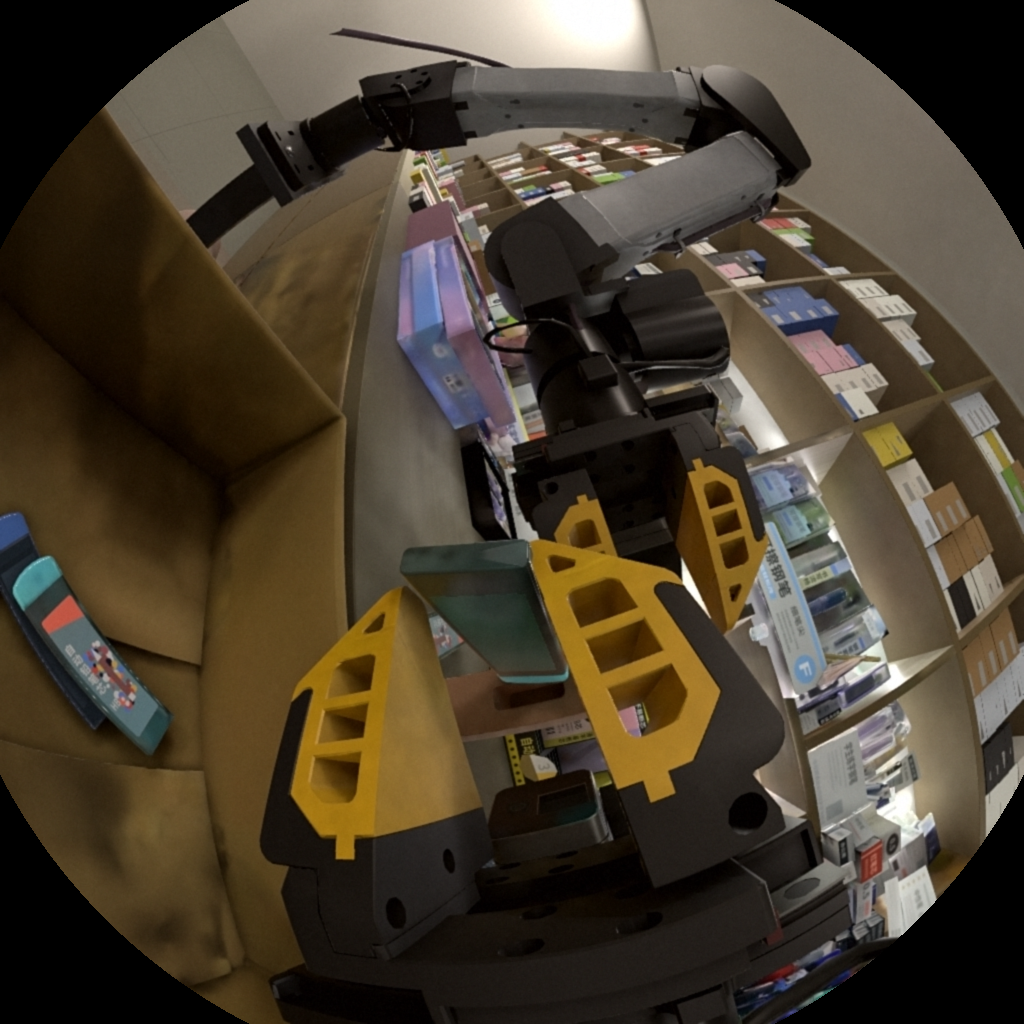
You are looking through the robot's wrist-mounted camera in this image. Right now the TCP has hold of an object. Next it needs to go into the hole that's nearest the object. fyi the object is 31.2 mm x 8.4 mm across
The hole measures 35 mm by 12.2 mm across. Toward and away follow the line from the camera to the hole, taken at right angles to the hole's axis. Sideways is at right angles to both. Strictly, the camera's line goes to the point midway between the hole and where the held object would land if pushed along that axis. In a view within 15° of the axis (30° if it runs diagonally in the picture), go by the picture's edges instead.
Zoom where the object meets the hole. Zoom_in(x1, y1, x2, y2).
zoom_in(370, 500, 650, 780)
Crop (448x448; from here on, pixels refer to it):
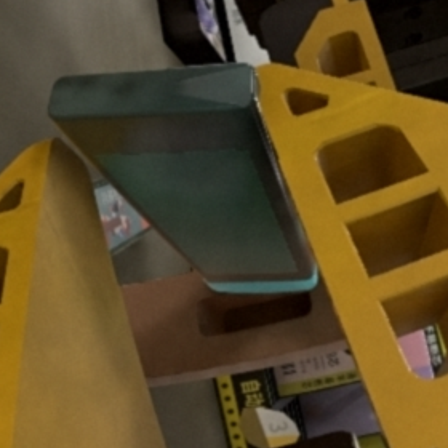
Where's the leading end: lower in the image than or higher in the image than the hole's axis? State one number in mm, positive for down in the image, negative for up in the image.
-9.2
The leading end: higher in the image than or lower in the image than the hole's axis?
Higher
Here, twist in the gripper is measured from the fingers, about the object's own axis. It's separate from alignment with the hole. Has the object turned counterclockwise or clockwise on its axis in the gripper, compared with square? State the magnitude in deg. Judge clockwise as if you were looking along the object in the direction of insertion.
Clockwise, 15.9 deg
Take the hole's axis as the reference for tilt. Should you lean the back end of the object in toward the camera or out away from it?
away
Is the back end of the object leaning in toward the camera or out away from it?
toward
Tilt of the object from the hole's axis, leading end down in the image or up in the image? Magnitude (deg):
Down, 6.0 deg
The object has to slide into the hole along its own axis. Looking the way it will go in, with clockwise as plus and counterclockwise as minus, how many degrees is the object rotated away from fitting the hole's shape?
+11.1°
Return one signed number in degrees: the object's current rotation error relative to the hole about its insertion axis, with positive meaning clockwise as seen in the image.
11.1
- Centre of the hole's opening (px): (252, 307)
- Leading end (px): (265, 280)
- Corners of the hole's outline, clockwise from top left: (194, 300), (305, 274), (314, 314), (200, 338)
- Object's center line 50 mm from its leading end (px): (233, 230)
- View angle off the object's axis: 15.6 deg
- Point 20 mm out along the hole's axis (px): (233, 299)
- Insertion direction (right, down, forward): [0.29, 0.52, 0.80]
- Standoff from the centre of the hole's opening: 1.7 mm
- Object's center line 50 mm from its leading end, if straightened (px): (212, 245)
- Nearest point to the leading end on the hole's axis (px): (251, 307)
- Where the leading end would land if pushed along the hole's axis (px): (267, 281)
